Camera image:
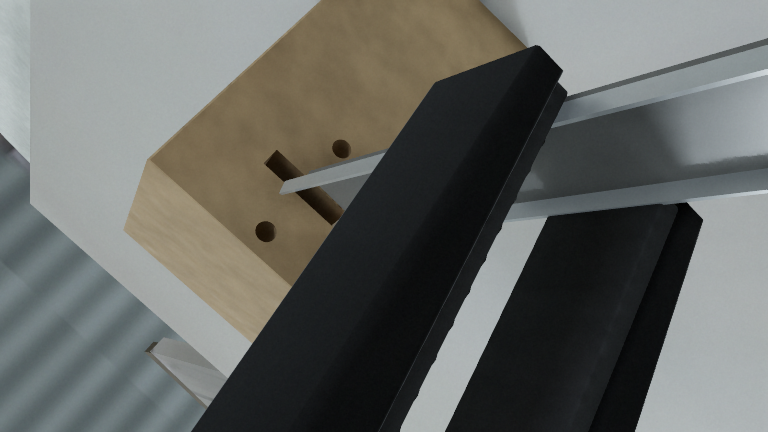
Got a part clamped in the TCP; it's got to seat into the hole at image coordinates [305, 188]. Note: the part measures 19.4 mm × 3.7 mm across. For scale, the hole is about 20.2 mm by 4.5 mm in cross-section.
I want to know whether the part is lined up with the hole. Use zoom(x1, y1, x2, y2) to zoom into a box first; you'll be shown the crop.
zoom(240, 110, 450, 320)
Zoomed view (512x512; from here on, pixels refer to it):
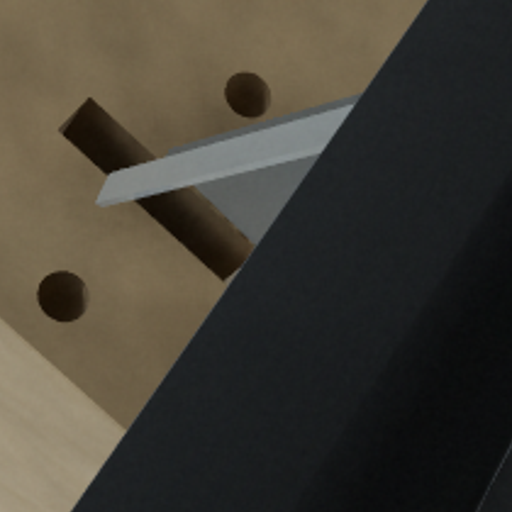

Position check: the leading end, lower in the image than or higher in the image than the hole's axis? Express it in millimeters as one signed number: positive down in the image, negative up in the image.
6.0

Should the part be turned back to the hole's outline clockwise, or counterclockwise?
clockwise

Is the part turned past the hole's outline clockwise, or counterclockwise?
counterclockwise

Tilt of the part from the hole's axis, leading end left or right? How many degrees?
10.0 deg left

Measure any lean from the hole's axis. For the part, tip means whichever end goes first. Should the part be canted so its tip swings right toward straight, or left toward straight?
Right

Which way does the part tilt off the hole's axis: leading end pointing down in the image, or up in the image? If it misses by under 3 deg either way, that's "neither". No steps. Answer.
up

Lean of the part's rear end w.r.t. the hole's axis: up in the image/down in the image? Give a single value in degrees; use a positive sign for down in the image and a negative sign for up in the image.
10.2
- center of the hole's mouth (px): (159, 191)
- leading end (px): (197, 241)
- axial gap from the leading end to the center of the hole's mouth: 5.3 mm
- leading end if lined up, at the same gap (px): (177, 172)
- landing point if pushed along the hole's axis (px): (178, 259)
